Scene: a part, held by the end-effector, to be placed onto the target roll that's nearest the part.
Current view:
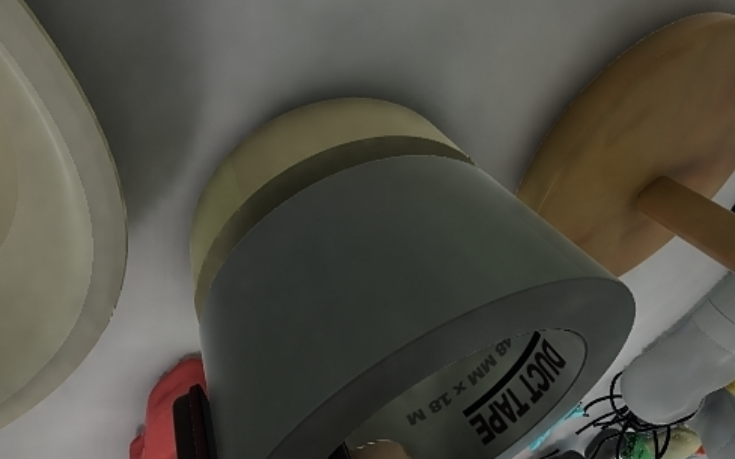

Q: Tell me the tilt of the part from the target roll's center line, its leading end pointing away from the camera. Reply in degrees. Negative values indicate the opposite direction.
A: 0
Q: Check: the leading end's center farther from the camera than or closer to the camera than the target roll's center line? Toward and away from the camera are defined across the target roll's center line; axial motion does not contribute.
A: Closer
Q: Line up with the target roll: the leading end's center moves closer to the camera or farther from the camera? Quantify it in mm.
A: Farther, 9.8 mm
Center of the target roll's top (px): (365, 282)
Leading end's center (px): (375, 301)
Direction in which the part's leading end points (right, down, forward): [-0.41, -0.60, 0.68]
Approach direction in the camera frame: [-0.41, -0.60, 0.69]
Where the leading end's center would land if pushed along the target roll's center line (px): (355, 267)
